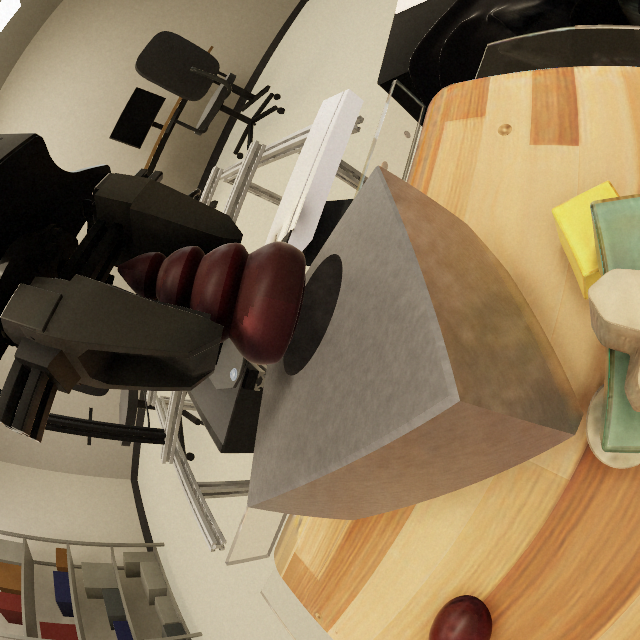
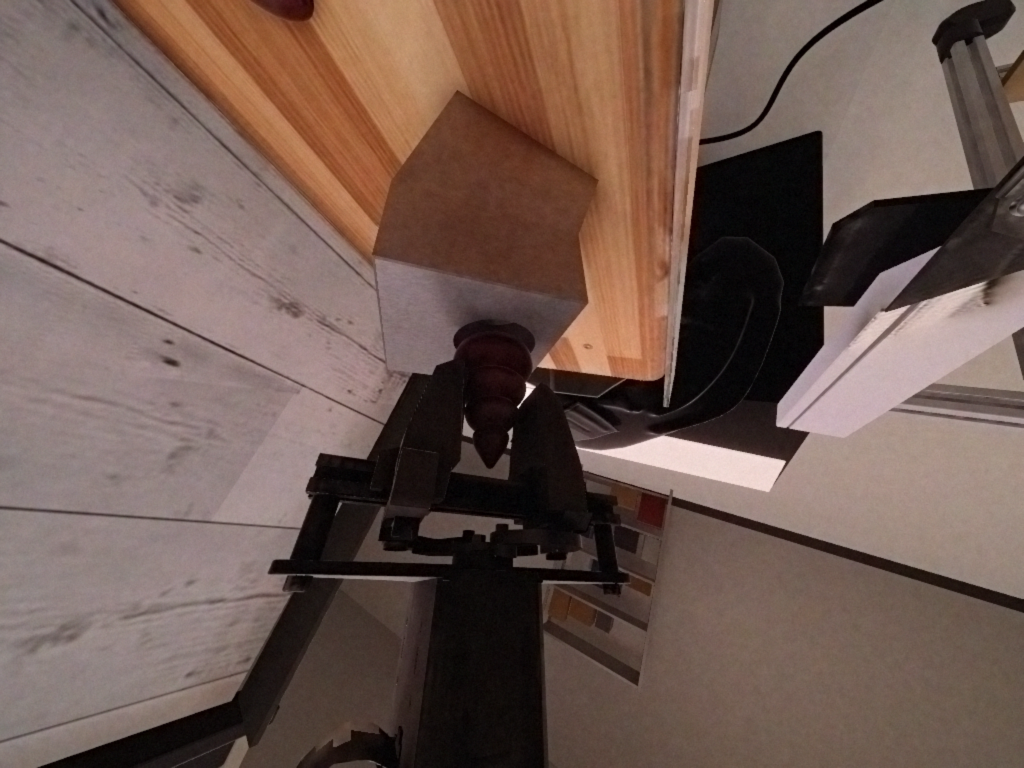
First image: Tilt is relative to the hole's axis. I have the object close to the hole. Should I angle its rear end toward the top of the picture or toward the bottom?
Top

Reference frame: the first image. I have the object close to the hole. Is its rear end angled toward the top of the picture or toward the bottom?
Bottom

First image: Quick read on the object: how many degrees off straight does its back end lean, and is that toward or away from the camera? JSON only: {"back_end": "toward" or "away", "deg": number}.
{"back_end": "away", "deg": 4}

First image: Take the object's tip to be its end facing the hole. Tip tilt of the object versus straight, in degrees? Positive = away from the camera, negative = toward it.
-4°
